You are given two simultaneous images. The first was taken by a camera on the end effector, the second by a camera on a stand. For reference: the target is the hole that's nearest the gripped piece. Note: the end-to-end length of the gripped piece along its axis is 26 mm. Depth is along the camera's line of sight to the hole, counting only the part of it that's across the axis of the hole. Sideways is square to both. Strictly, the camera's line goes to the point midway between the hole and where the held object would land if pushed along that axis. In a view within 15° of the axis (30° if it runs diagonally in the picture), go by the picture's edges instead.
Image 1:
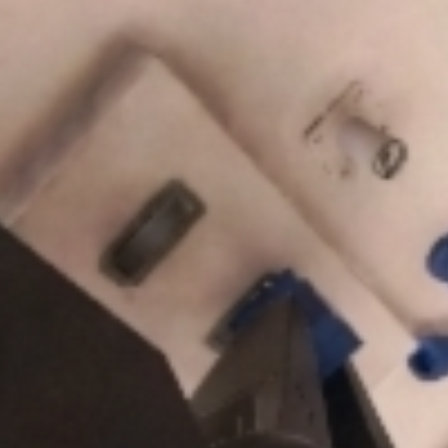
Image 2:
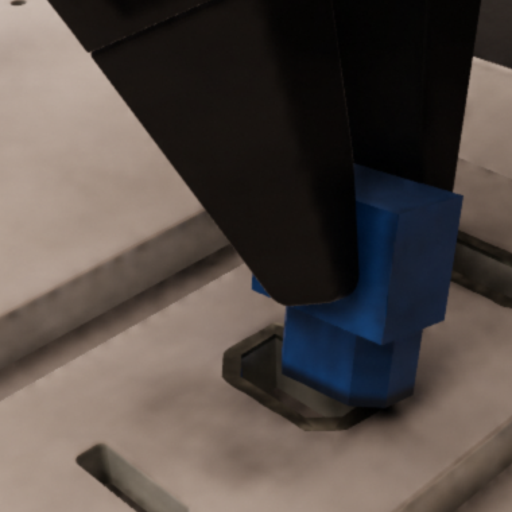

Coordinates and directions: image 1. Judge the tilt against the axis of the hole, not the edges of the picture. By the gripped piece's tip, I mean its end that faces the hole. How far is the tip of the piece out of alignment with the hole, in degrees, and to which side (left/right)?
6 degrees, right

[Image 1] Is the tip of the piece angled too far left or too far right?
Too far right

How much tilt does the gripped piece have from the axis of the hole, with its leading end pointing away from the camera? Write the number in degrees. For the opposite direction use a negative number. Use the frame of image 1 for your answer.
13

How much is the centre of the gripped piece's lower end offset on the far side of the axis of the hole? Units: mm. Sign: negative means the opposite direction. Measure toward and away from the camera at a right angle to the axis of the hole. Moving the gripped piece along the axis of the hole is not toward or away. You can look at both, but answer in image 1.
-2

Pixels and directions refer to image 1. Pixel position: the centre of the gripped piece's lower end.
(271, 304)

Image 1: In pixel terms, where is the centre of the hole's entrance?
(252, 319)

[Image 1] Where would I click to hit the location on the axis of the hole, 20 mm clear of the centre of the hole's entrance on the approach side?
(297, 368)

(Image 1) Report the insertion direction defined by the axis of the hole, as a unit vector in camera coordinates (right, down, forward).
[-0.44, -0.54, 0.72]

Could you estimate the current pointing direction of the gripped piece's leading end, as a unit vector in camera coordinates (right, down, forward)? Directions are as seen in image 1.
[-0.23, -0.49, 0.84]

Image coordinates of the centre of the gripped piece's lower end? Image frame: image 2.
(337, 379)

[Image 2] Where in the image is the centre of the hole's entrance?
(298, 379)

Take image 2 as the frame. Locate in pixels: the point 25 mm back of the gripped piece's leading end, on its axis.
(359, 186)

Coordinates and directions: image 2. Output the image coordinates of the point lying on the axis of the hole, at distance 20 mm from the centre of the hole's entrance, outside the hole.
(297, 248)

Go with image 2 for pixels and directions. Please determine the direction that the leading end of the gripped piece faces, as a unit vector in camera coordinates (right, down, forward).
[-0.05, 0.87, 0.49]

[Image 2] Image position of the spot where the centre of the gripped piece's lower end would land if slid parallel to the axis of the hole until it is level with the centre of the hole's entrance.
(336, 393)

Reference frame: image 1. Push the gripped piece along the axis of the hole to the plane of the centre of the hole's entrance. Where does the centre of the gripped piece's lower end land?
(266, 299)

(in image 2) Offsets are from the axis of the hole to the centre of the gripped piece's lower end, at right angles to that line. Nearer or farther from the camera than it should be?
nearer
